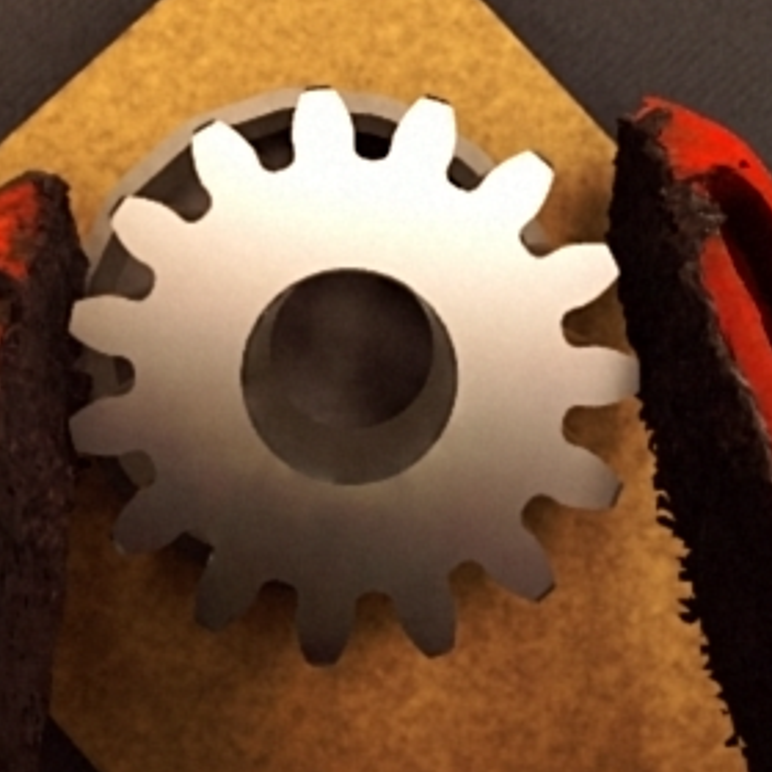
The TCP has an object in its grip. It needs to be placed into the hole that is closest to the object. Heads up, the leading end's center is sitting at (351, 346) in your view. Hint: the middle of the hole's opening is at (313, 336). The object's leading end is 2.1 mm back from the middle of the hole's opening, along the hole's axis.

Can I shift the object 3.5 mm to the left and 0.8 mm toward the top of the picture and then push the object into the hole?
Yes. It's already straight, so go ahead.
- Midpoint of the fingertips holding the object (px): (341, 236)
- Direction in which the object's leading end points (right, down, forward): [0.05, 0.01, 1.00]
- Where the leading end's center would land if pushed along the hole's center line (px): (351, 345)
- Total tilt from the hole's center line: 2°
